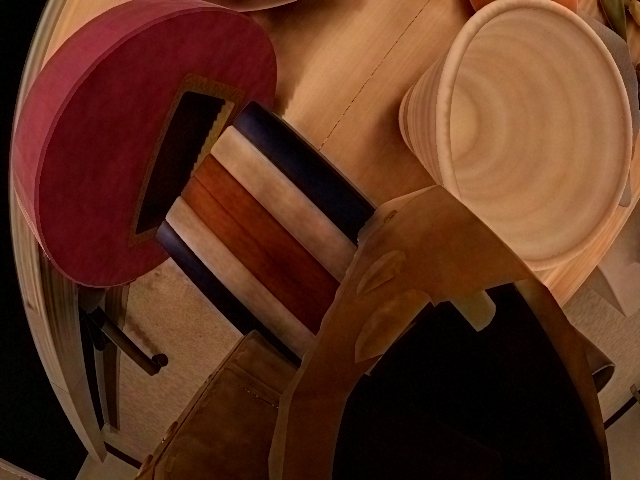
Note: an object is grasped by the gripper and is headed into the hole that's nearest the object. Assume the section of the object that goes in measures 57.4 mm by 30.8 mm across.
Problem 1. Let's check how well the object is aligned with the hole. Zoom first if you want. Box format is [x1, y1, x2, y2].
[60, 0, 450, 390]
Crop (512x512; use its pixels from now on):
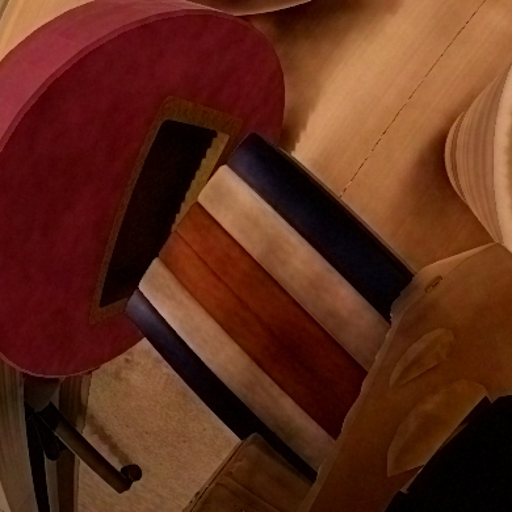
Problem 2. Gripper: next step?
Tilt the object's tail end 10° toward the top of the picture and 2° toward the viewer, pivoting on its leading end. Turn it 6° anticlockwise, as seen from its tail end. Shift the object 5.5 mm toward the bottom of the picture and 5.6 mm away from the viewer. Then guide it straight in.
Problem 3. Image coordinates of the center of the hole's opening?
(160, 217)
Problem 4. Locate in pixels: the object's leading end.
(206, 227)
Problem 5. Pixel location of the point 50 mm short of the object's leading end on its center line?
(337, 362)
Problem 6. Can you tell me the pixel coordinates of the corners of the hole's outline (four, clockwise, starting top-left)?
(163, 118), (231, 134), (162, 283), (97, 309)
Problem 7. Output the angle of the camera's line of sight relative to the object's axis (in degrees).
66°
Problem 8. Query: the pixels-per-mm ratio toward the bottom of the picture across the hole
3.3
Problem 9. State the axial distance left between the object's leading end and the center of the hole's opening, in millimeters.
17.8 mm
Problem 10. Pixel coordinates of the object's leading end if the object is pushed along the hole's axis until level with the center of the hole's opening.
(163, 196)
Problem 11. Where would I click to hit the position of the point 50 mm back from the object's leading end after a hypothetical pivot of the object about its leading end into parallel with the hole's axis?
(359, 337)
